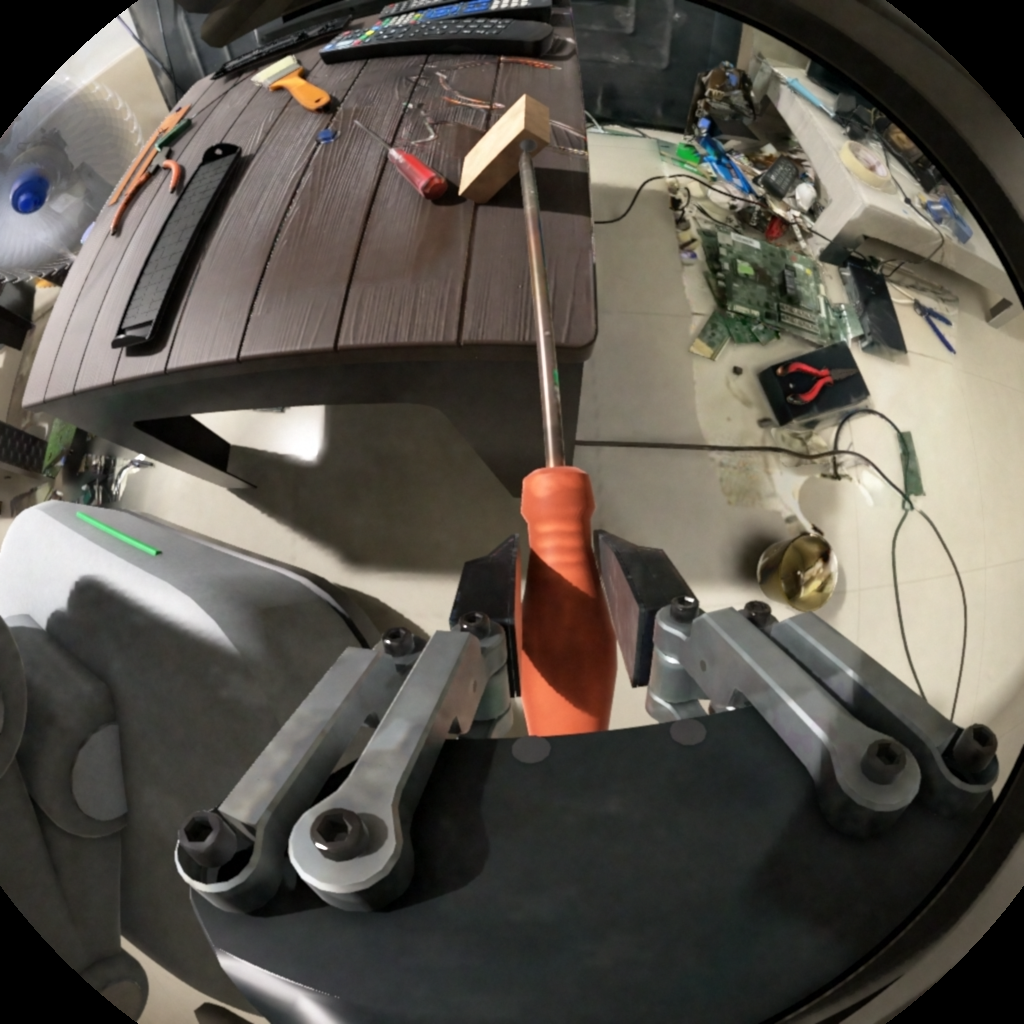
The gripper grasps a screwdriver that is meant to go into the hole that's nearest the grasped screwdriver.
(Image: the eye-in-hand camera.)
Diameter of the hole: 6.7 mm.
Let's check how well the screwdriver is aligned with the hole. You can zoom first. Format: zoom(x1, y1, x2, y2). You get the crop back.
zoom(470, 110, 570, 210)
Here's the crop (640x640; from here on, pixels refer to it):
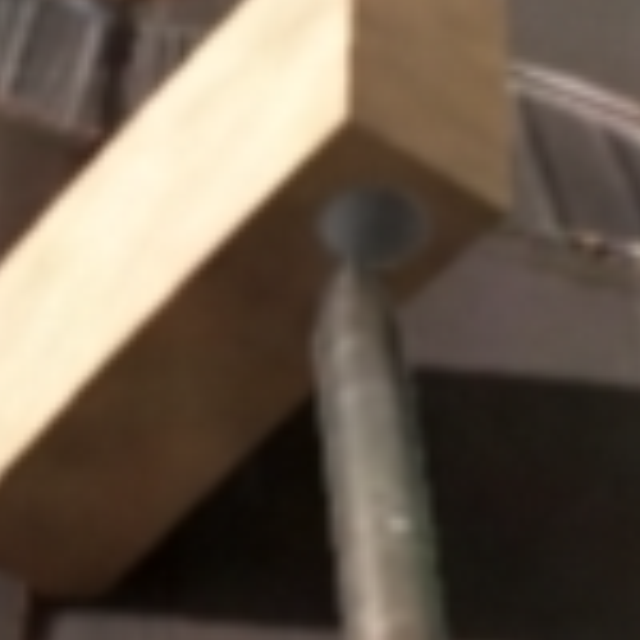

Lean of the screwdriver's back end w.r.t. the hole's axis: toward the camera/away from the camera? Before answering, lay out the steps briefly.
If it were straight, the screwdriver would be seen about 36° from end-on
It's seen about 39° from end-on
Its back end leans 39 - 36 = 3° away from the camera, so its leading end points toward the camera
Answer: Away

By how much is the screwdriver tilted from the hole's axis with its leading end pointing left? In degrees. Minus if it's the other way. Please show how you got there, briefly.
Leading end at (348, 254)
30 mm back along its center line: (385, 537)
If it were straight, that would be at (337, 523)
The difference has a component of 48.3 px right
At about 16.64 px/mm, that's 48.3 / 16.64 = 2.9 mm
Its back end leans asin(2.9 / 30) = 6° that way, so its leading end points left
Answer: 6
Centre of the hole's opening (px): (372, 226)
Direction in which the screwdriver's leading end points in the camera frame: [-0.06, -1.00, 0.07]
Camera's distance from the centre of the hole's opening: 20.9 cm
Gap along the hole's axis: 3.0 mm
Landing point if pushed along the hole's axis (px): (349, 231)
